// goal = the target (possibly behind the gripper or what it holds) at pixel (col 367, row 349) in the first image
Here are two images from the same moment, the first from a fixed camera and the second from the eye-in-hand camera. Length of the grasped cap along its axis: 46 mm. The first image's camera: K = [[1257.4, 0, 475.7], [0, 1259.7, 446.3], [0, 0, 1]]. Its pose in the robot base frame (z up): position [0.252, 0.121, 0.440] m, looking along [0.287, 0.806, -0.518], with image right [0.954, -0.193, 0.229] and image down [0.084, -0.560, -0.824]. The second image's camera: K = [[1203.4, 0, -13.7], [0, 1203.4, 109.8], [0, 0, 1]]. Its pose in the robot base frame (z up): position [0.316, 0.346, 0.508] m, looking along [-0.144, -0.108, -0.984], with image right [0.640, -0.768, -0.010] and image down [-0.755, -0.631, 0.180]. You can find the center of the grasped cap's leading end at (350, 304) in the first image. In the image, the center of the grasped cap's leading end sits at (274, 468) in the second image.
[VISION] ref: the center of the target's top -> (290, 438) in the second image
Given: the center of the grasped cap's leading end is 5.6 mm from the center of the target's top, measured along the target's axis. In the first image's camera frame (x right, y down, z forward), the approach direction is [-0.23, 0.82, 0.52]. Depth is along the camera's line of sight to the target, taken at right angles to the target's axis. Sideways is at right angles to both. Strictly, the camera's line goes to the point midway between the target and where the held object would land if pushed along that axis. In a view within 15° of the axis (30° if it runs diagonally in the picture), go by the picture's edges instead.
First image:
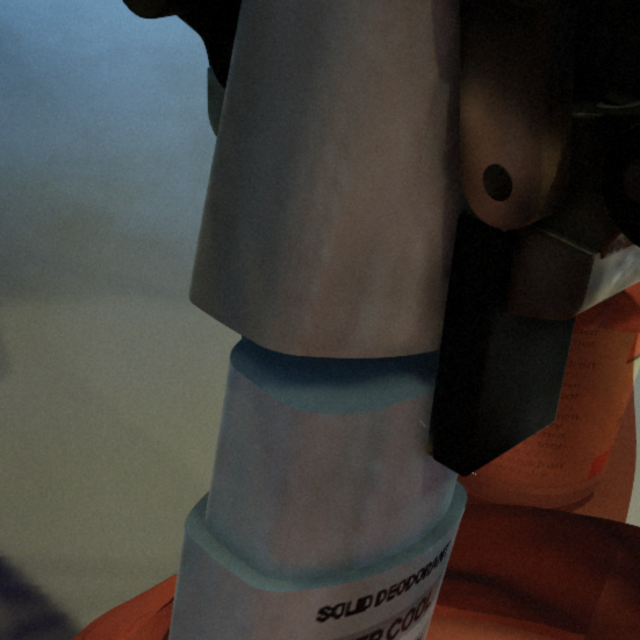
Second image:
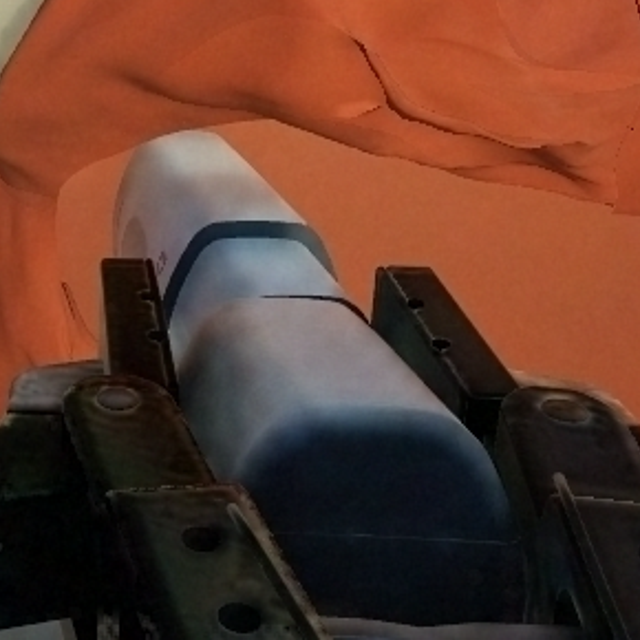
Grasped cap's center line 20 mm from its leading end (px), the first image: (383, 161)
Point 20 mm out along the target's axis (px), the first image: (395, 214)
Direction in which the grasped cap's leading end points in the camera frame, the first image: [-0.26, 0.87, 0.42]
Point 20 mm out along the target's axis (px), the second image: (331, 514)
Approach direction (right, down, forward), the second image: [0.01, -0.18, 0.98]
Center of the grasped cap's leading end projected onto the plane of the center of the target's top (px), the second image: (265, 448)
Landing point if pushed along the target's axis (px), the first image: (342, 341)

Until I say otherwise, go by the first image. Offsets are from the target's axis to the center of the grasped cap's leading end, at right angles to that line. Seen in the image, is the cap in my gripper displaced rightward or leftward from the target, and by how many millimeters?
Leftward, 3.5 mm

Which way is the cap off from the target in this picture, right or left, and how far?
Left, 3.5 mm

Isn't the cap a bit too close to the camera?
No

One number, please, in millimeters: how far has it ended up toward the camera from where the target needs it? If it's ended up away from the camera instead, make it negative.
-0.8 mm

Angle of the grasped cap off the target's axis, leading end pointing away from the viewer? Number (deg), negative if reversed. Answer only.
-6.1

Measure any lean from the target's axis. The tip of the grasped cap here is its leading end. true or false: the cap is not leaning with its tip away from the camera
true
